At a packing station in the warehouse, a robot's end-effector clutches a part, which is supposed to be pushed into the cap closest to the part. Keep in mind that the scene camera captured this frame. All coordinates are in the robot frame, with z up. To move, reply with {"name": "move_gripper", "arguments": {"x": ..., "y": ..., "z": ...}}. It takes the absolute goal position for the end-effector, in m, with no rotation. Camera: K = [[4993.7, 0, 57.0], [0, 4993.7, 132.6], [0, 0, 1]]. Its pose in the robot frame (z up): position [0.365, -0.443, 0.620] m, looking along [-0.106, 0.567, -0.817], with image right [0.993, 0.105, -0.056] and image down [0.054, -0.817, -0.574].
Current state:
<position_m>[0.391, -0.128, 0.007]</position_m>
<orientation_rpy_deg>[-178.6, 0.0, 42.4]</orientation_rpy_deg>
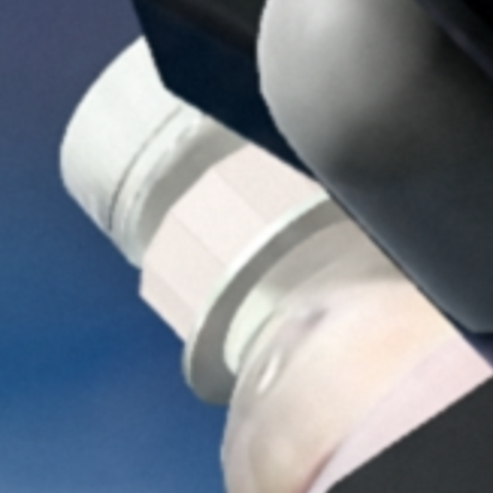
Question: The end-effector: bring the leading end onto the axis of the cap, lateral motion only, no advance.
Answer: {"name": "move_gripper", "arguments": {"x": 0.395, "y": -0.125, "z": 0.009}}
